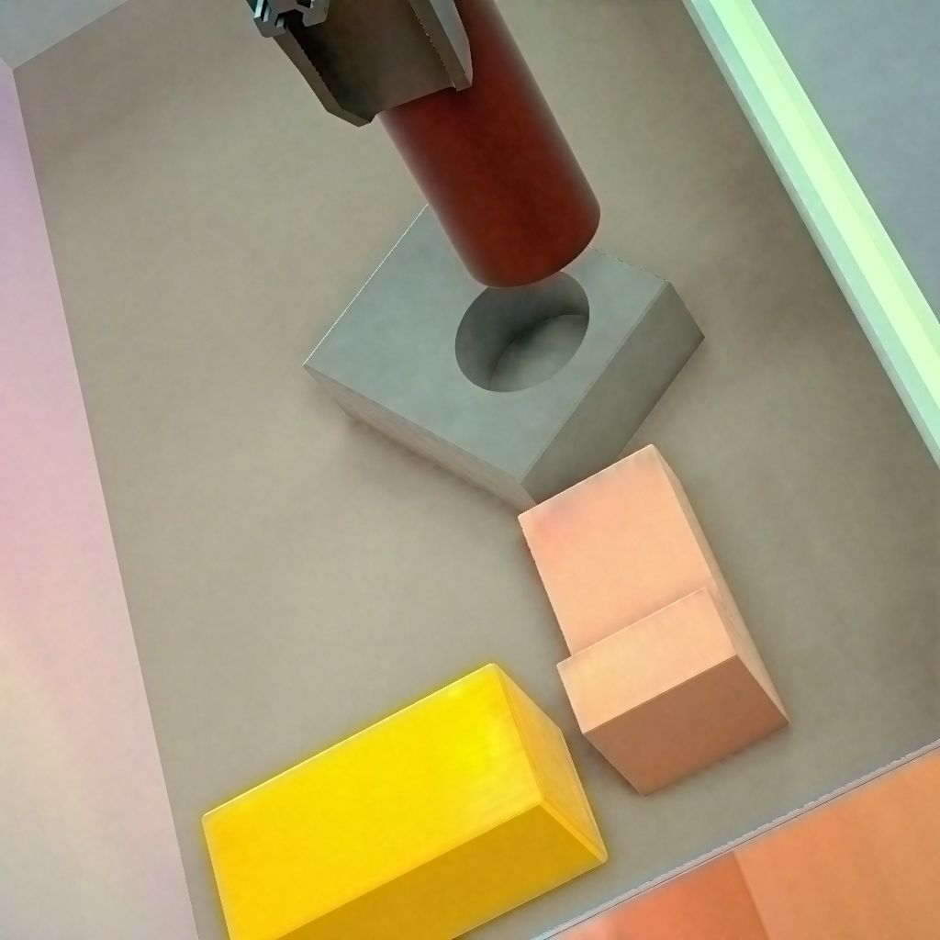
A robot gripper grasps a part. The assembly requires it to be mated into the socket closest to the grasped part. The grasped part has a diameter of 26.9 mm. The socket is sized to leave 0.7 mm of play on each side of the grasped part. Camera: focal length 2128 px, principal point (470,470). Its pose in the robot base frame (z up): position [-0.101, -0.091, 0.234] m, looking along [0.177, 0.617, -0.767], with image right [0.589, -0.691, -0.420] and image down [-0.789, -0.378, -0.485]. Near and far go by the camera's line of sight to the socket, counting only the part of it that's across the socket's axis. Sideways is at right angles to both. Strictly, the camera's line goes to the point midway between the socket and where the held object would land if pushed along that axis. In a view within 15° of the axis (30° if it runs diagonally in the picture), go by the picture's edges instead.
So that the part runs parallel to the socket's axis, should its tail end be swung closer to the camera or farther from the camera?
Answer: closer
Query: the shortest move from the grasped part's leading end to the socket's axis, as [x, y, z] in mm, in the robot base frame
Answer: [-8.7, 9.8, 0.0]
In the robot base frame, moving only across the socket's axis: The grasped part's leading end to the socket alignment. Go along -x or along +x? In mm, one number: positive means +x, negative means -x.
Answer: -8.7
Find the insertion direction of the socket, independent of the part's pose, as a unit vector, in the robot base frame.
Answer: [0.00, 0.00, -1.00]
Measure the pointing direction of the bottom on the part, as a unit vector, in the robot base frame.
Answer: [-0.16, -0.15, -0.98]
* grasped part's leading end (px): (533,238)
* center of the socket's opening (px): (521,329)
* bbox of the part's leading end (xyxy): [466, 187, 601, 290]
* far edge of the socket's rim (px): (490,285)
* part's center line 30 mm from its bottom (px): (464,112)
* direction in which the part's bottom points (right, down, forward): [0.42, 0.66, 0.63]
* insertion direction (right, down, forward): [0.42, 0.49, 0.77]
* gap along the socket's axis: 24.4 mm
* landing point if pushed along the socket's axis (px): (584,310)
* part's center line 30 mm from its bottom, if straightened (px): (464,138)
